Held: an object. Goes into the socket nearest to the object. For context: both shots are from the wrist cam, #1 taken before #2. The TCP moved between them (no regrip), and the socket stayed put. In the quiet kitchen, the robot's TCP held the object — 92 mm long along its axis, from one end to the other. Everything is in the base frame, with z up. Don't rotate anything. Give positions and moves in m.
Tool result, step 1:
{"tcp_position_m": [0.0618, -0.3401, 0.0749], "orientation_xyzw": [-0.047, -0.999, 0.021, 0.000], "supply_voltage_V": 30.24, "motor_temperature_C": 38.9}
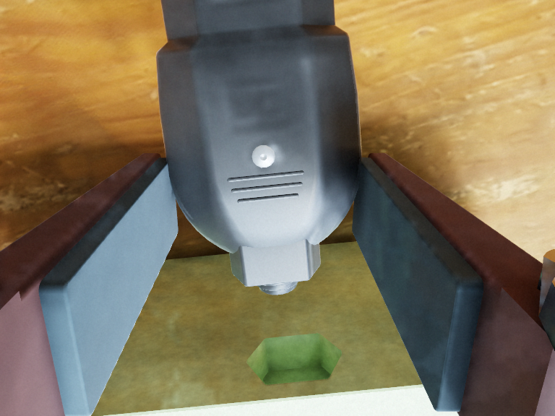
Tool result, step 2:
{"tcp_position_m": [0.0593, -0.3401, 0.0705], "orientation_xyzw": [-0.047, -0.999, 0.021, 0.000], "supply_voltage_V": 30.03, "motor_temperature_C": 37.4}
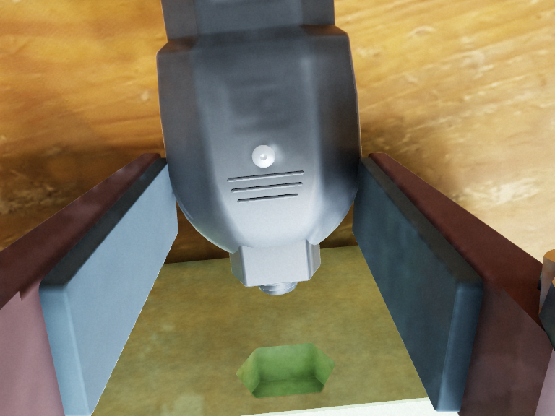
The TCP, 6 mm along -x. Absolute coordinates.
[0.0533, -0.3401, 0.0705]

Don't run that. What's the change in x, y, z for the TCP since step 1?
[-0.0025, 0.0000, -0.0044]
